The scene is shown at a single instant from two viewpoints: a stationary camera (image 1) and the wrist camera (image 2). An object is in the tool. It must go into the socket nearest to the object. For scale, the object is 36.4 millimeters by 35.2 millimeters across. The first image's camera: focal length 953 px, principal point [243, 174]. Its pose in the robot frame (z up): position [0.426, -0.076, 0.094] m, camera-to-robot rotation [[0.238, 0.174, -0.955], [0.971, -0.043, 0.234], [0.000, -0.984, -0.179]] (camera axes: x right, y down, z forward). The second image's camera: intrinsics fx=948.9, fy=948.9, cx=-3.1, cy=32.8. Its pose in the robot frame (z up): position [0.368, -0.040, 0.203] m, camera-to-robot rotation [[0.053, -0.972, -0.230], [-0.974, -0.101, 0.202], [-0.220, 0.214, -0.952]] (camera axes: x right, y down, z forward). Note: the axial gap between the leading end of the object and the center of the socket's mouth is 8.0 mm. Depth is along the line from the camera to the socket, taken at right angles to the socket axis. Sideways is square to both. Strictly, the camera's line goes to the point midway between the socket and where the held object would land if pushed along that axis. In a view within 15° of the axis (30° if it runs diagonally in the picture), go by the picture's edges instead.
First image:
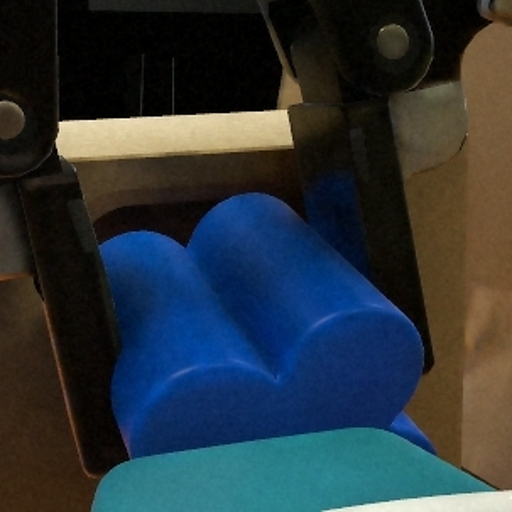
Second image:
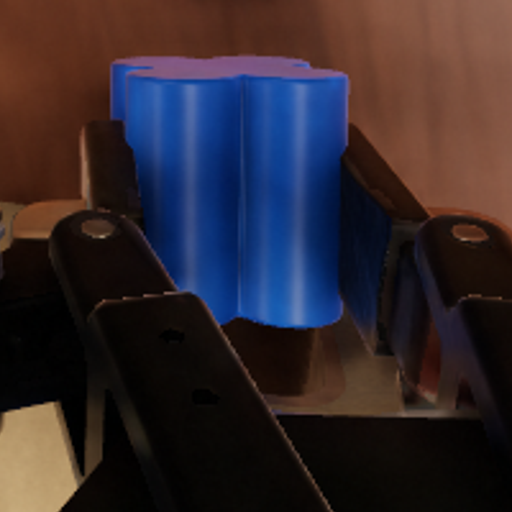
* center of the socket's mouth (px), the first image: [191, 309]
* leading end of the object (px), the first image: [202, 314]
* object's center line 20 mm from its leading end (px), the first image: [243, 380]
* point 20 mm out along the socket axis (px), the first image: [217, 353]
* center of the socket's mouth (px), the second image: [215, 328]
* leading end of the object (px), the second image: [218, 292]
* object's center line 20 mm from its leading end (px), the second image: [220, 179]
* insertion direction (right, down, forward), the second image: [-0.05, 0.97, 0.23]
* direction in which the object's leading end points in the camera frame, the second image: [0.00, 1.00, 0.07]
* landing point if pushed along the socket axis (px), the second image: [213, 333]
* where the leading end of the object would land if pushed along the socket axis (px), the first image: [192, 299]
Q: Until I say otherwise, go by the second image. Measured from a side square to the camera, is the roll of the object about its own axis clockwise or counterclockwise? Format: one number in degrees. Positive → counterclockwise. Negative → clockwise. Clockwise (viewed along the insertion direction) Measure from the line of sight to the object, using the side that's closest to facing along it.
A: +16.0
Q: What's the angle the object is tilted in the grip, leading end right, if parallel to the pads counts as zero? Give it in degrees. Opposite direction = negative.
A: +0.2
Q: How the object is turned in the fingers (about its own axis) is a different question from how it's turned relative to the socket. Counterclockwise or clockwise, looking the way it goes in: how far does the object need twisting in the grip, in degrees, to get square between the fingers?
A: clockwise, 5.3 degrees
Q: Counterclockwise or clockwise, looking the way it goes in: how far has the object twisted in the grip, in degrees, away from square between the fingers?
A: counterclockwise, 5.3 degrees
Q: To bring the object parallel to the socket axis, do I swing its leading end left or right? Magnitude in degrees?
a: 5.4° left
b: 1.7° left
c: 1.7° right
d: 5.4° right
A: a
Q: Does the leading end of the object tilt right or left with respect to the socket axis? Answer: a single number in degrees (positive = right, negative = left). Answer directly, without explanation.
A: +5.4
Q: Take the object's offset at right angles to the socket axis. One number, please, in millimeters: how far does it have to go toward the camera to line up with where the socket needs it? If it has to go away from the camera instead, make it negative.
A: -2 mm
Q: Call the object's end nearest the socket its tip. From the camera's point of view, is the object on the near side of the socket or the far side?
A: The near side.
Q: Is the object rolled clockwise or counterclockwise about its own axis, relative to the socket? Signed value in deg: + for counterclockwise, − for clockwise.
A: +13.8
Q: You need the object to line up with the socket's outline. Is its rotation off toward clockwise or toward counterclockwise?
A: It's off toward counterclockwise.
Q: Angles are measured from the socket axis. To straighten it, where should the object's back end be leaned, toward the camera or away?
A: It should be leaned toward the camera.
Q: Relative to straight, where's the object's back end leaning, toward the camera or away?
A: It's leaning away from the camera.
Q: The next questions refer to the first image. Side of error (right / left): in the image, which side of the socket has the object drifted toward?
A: Right
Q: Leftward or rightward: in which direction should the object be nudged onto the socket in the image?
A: Leftward
